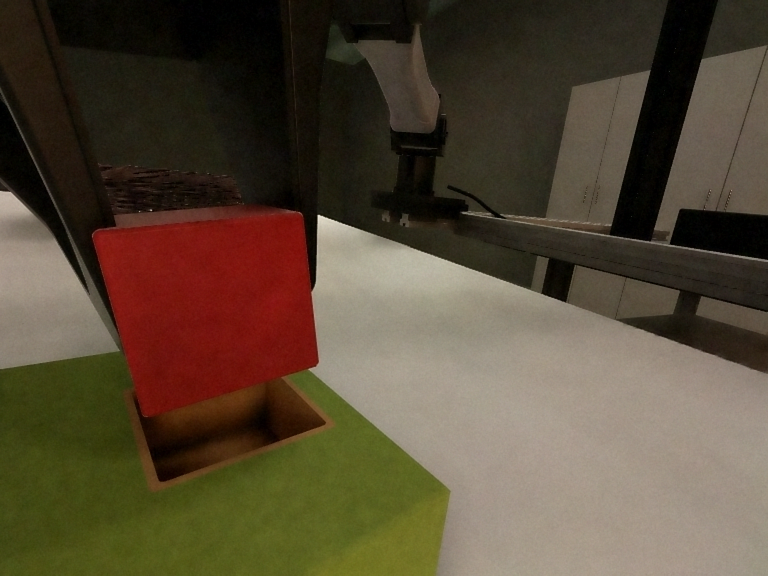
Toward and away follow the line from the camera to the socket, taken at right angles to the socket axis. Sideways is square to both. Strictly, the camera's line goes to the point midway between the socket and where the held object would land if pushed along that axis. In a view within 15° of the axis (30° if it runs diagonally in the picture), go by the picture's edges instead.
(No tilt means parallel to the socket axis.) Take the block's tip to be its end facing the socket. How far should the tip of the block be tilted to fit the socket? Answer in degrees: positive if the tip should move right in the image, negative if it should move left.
-8.8°

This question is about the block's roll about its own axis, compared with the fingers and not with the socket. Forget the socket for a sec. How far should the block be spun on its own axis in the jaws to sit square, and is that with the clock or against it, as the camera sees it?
8.5 degrees against the clock

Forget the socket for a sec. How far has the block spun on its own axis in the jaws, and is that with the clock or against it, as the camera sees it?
8.5 degrees with the clock

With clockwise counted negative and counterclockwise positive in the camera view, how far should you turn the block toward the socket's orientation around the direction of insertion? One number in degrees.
+8.1°

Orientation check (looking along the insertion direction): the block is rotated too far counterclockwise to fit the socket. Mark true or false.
False
